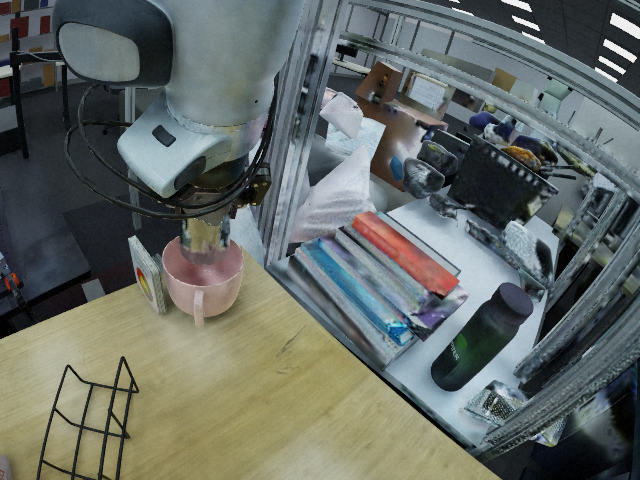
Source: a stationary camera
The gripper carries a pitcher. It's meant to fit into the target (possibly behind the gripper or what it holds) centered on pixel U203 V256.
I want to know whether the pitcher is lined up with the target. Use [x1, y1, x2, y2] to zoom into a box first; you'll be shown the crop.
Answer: [150, 160, 320, 330]
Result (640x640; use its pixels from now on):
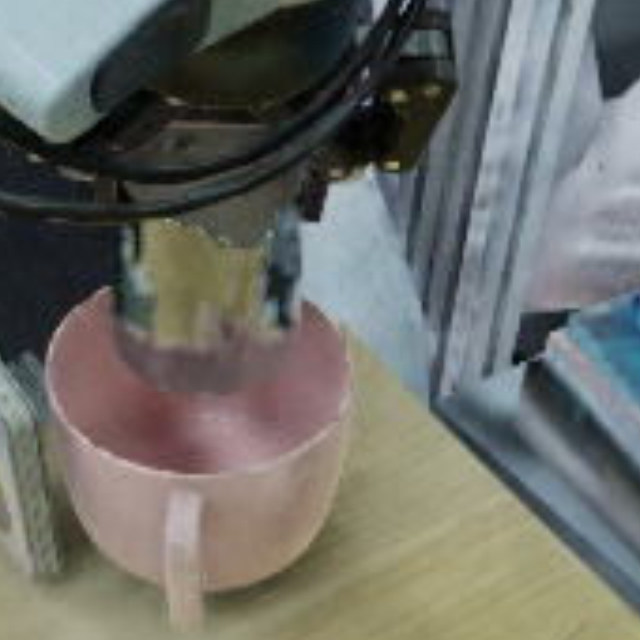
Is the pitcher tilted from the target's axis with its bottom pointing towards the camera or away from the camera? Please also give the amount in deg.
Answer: 8 degrees away
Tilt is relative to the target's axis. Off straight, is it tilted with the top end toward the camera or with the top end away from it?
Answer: Top toward
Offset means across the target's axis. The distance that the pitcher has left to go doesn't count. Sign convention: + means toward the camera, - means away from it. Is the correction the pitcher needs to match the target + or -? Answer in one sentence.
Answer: The correction is +.
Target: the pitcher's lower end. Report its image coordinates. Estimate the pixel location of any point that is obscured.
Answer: (204, 321)
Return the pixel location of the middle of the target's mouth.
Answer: (199, 361)
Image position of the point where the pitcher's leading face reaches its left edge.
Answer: (108, 319)
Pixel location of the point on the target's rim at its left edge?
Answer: (50, 360)
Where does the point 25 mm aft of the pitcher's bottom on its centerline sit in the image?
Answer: (205, 277)
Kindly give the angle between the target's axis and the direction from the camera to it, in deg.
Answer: 48
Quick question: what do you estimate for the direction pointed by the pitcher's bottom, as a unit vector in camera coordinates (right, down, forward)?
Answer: [-0.28, 0.68, 0.68]
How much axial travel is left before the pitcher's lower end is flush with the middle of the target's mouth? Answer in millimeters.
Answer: 13.1 mm
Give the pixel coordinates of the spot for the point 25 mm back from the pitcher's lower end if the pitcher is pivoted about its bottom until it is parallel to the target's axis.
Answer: (205, 271)
